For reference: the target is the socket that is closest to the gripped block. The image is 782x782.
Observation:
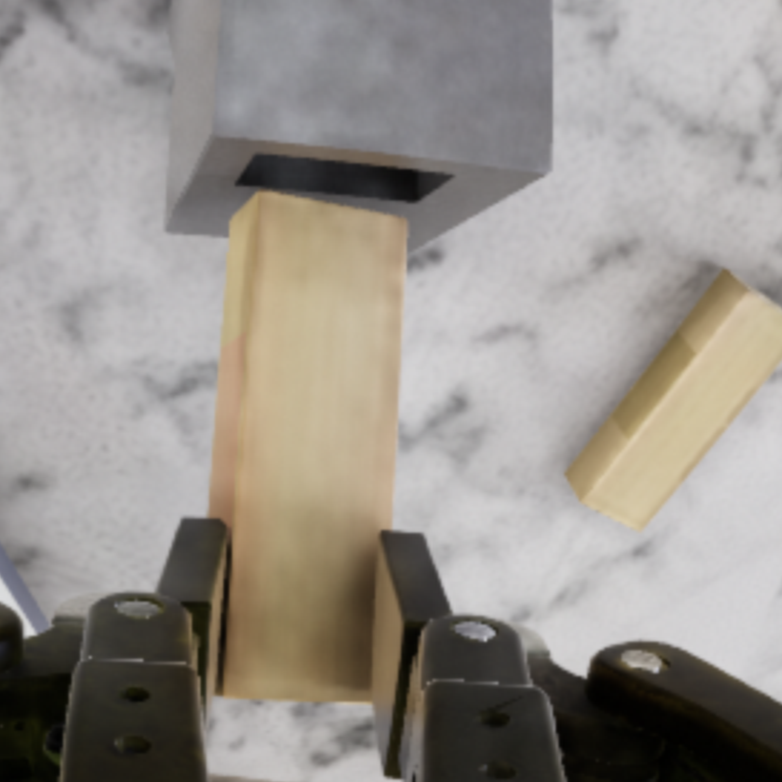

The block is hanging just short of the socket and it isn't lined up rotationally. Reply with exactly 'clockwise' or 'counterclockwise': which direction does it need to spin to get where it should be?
counterclockwise
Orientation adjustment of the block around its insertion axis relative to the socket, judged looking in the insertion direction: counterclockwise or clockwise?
counterclockwise
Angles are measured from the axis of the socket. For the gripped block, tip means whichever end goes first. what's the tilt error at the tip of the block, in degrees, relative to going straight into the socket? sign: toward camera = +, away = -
-7°
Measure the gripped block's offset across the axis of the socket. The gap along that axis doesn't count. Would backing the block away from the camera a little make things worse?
Yes
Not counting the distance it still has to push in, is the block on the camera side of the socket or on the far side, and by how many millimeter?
On the far side, 7.5 mm.
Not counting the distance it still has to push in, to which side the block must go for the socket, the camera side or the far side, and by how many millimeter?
To the camera side, 7.5 mm.
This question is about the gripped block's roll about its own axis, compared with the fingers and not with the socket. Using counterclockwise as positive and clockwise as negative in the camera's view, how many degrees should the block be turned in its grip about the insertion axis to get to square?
+18°
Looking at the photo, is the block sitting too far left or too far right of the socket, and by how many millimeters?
Too far left, 3.3 mm
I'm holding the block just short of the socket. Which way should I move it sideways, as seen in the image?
Right.
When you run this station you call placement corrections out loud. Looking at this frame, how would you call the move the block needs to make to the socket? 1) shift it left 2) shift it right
2
